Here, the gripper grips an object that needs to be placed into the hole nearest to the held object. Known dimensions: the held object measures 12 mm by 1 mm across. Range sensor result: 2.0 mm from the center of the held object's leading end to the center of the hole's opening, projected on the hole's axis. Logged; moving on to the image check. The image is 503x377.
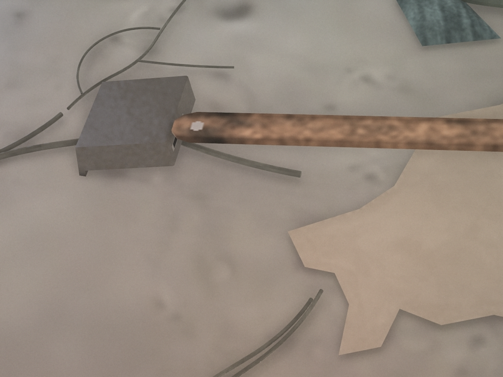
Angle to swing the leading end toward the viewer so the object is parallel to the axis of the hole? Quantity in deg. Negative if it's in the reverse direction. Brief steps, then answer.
If it were straight, the object would be seen about 70° from end-on
It's seen about 74° from end-on
Its back end leans 74 - 70 = 4° away from the viewer, so its leading end points toward the viewer
Final answer: -4

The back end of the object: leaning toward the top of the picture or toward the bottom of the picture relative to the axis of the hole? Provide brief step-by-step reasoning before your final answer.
Leading end at (173, 126)
50 mm back along its center line: (343, 131)
If it were straight, that would be at (341, 116)
The difference has a component of 15.1 px toward the bottom of the picture
At about 3.56 px/mm, that's 15.1 / 3.56 = 4.2 mm
Its back end leans asin(4.2 / 50) = 5° that way, so its leading end points toward the top of the picture
Final answer: Down

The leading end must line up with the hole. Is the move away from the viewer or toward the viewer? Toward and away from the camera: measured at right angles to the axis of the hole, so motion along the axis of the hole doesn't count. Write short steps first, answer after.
Leading end at (173, 126), hole at (178, 132)
Gap along the axis ≈ 2.0 mm
Pushed straight in, it lands at (166, 127)
Its miss has a component of 11.2 px toward the viewer
Scale that way ≈ 1.15 px/mm
Offset = 11.2 / 1.15 = 9.7 mm
Final answer: Away

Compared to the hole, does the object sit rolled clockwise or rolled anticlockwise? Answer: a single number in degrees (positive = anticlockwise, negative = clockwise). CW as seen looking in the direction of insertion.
3
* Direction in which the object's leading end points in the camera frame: [-0.98, -0.04, 0.21]
